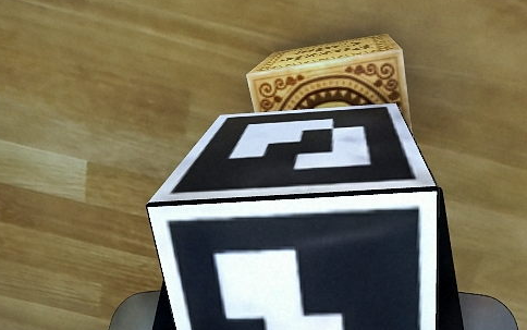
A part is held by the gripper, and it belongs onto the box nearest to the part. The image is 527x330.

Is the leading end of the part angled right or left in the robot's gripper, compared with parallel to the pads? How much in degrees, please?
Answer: 2 degrees left
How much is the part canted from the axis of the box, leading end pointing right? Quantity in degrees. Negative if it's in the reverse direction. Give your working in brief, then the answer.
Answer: Leading end at (314, 189)
50 mm back along its center line: (304, 297)
If it were straight, that would be at (297, 290)
The difference has a component of 7.7 px right
At about 4.6 px/mm, that's 7.7 / 4.6 = 1.7 mm
Its tail end leans asin(1.7 / 50) = 2° that way, so its leading end points left
Answer: -2
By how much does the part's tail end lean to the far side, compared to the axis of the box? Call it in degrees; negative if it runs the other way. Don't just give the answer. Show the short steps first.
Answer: Leading end at (314, 189)
50 mm back along its center line: (304, 297)
If it were straight, that would be at (297, 290)
The difference has a component of 5.6 px to the far side
At about 3.84 px/mm, that's 5.6 / 3.84 = 1.5 mm
Its tail end leans asin(1.5 / 50) = 2° that way, so its leading end points to the near side
Answer: 2
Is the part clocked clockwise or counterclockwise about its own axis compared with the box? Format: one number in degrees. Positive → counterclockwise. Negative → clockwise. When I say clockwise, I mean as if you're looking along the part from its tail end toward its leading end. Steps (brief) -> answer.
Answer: Across its leading end, its midline runs from (231, 193) to (399, 184)
Matched to the box, that would run from (233, 200) to (399, 177)
So it's rolled about 5° clockwise
Answer: -5
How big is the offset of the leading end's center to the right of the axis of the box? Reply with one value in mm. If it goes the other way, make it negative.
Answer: -4.9
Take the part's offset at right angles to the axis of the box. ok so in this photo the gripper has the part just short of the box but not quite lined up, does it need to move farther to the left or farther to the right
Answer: farther to the right
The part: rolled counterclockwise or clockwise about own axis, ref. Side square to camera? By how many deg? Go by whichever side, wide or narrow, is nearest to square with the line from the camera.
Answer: 10 degrees counterclockwise
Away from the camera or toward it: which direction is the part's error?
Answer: Away from the camera.
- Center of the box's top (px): (335, 136)
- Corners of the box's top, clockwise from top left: (244, 73), (403, 47), (420, 196), (276, 214)
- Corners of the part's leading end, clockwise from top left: (218, 114), (397, 102), (401, 256), (243, 263)
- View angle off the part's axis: 28 degrees
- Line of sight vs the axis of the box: 19 degrees
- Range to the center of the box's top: 16.2 cm
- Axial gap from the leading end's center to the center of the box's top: 26.2 mm
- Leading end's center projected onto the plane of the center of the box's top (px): (319, 159)
